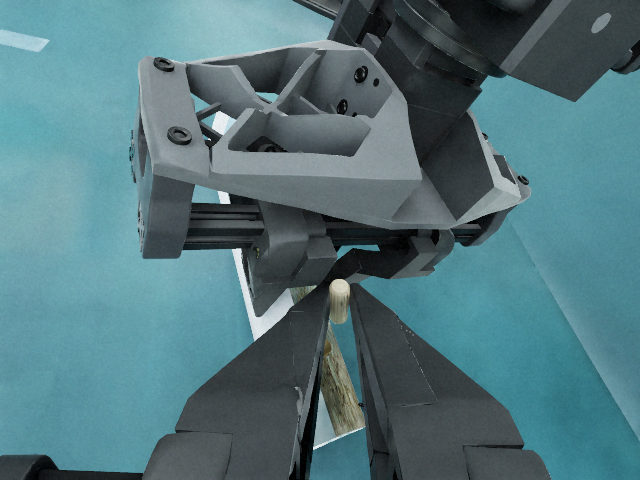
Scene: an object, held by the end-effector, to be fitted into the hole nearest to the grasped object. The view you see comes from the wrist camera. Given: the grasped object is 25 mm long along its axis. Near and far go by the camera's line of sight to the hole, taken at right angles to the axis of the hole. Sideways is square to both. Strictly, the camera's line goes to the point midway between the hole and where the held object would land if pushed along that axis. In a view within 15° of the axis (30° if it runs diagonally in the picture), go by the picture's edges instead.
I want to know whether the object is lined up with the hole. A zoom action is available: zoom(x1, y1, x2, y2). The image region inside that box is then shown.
zoom(310, 270, 420, 380)
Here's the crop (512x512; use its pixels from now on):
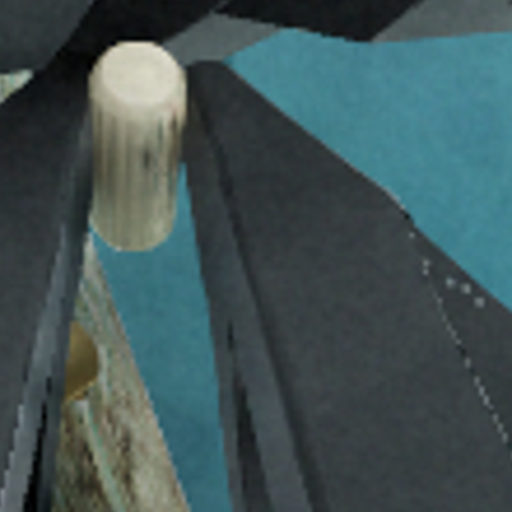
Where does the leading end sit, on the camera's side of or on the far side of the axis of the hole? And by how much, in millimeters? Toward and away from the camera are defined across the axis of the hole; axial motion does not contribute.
6 mm to the far side
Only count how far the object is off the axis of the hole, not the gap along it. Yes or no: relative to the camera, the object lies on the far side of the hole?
Yes
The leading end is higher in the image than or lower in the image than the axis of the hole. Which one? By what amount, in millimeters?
5 mm higher
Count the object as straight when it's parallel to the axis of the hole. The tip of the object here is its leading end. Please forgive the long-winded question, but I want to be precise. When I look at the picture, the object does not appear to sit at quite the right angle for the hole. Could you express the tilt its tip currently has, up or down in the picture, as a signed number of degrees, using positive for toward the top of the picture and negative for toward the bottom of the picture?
-19.8°
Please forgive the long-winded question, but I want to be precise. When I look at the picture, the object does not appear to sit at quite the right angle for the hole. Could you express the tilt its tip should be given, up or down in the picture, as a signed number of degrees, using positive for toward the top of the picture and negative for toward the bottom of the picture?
+19.8°
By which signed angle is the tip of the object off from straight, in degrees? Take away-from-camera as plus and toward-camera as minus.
+18.2°
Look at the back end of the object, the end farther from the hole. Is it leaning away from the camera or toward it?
Toward it
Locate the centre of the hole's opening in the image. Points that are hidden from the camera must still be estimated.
(63, 358)
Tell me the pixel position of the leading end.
(131, 222)
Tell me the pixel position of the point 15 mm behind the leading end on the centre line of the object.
(135, 134)
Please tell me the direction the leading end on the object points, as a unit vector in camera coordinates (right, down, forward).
[0.02, 0.66, 0.75]
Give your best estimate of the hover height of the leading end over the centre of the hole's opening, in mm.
14
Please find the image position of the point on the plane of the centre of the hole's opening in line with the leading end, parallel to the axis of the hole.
(65, 284)
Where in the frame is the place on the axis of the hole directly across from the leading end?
(131, 298)
